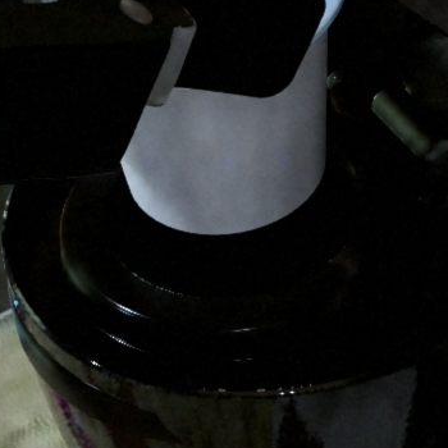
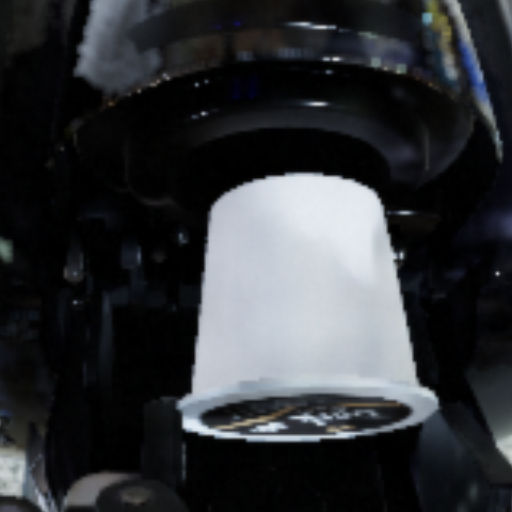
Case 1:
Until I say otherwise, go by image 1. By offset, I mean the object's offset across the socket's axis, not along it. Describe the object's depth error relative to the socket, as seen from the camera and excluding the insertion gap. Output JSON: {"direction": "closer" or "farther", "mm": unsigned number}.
{"direction": "farther", "mm": 3.9}
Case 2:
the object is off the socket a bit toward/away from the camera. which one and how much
away, 3.9 mm
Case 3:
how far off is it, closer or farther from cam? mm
farther, 3.9 mm
